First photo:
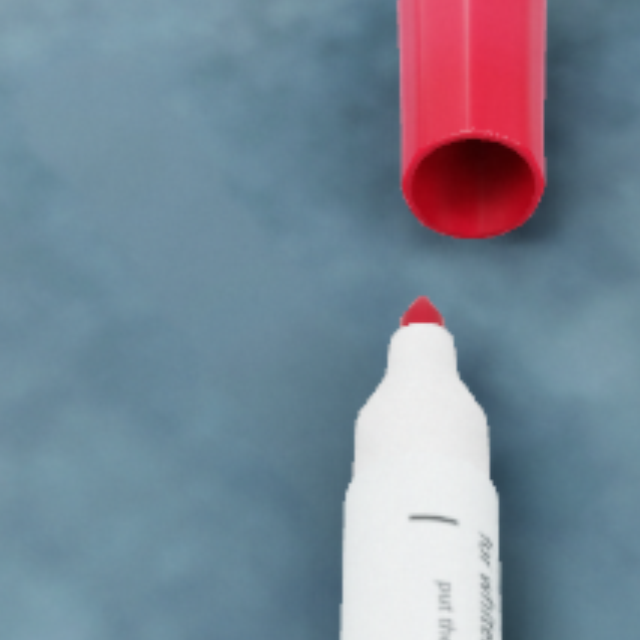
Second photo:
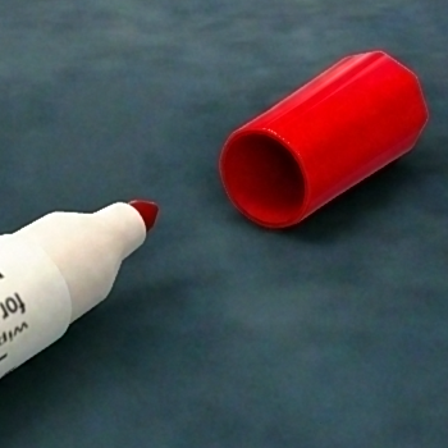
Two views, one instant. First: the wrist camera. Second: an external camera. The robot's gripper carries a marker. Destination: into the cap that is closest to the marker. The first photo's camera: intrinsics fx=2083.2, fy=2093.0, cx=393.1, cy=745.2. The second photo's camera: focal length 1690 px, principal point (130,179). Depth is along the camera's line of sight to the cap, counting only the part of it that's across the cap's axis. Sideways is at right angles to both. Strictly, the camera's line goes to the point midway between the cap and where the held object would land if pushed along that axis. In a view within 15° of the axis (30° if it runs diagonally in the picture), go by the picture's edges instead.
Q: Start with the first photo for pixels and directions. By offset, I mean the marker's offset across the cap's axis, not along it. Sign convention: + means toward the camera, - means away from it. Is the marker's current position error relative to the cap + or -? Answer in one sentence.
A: The error is +.

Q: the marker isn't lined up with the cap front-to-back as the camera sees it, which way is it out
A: forward, toward the camera

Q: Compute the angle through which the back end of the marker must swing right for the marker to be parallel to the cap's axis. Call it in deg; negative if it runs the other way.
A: 0

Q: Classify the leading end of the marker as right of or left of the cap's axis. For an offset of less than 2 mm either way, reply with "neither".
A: Left
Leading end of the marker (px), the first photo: (422,302)
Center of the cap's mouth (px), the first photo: (473,187)
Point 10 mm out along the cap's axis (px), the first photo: (473,254)
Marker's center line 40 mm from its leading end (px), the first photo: (421,619)
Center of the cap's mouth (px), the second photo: (264,178)
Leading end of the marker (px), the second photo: (153,208)
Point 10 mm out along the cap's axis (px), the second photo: (223,205)
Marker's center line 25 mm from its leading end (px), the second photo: (32,285)
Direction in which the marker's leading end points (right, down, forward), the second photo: [0.60, -0.36, 0.71]
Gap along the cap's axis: 19 mm
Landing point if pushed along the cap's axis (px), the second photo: (232,158)
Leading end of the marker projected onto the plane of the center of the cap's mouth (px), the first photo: (423,176)
